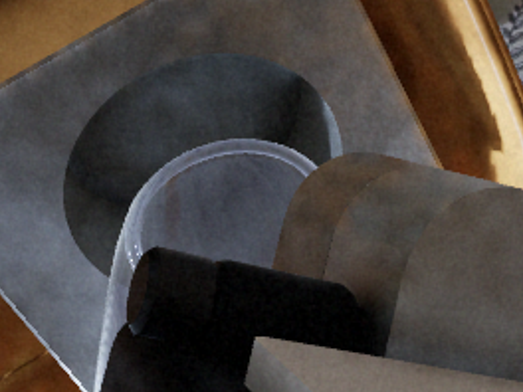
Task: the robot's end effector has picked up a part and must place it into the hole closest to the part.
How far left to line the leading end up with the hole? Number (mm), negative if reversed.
+1.3
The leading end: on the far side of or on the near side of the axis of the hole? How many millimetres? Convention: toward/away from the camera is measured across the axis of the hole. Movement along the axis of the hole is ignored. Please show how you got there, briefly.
Leading end at [229, 223], hole at [208, 181]
Gap along the axis ≈ 5.8 mm
Pushed straight in, it lands at [224, 209]
Its miss has a component of 32.3 px to the far side
Scale that way ≈ 3.45 px/mm
Offset = 32.3 / 3.45 = 9.4 mm
Final answer: far side, 9.4 mm
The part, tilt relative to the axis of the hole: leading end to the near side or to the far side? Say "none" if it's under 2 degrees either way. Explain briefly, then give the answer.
If it were straight, the part would be seen about 38° from end-on
It's seen about 41° from end-on
Its rear end leans 41 - 38 = 3° to the far side, so its leading end points to the near side
Final answer: near side
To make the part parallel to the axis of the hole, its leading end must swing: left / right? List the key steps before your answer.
Leading end at [229, 223]
10 mm back along its center line: [237, 253]
If it were straight, that would be at [239, 250]
The difference has a component of 3.1 px left
At about 4.48 px/mm, that's 3.1 / 4.48 = 0.7 mm
Its rear end leans asin(0.7 / 10) = 4° that way, so its leading end points right
Final answer: left
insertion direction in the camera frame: [-0.27, -0.34, 0.90]
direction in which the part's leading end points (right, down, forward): [-0.22, -0.41, 0.89]
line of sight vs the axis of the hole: 36 degrees
